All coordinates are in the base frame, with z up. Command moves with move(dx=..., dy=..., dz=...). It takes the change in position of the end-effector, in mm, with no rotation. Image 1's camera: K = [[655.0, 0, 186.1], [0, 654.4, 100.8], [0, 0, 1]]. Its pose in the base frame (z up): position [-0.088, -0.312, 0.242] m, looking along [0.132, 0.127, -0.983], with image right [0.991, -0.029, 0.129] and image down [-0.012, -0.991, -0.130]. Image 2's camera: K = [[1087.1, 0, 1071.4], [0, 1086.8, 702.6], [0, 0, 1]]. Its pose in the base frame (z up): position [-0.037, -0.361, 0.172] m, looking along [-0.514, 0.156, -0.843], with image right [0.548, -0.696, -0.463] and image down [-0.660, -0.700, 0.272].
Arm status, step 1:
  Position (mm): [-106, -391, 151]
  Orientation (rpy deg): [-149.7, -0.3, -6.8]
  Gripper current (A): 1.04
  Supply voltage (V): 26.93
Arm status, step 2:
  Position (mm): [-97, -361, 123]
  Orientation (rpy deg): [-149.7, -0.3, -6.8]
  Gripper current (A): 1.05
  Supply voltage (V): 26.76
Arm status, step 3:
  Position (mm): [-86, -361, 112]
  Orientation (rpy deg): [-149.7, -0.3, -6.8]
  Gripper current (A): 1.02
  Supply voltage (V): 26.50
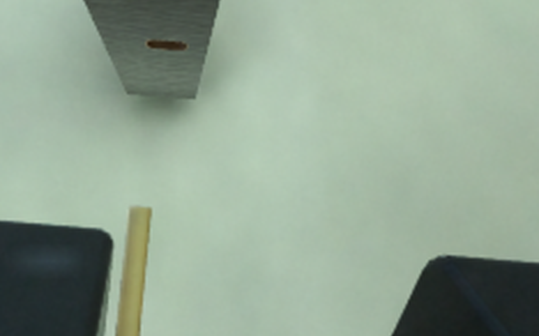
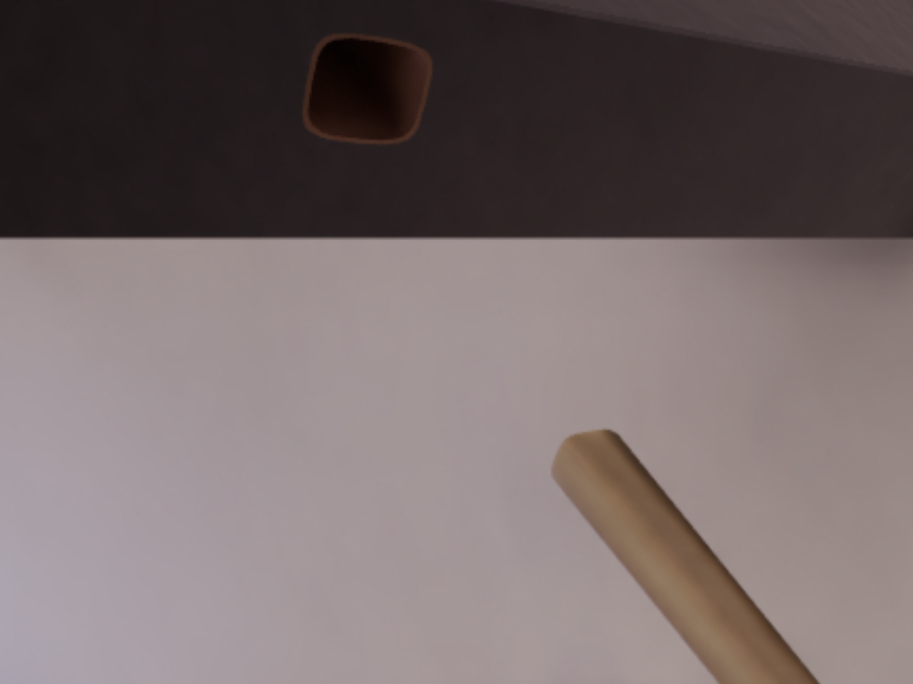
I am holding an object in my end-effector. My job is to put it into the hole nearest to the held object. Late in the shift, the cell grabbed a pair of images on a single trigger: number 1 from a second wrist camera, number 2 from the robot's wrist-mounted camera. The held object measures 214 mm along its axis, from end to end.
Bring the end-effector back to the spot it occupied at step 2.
move(dx=-11, dy=0, dz=11)
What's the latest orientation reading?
[-149.7, -0.3, -6.8]
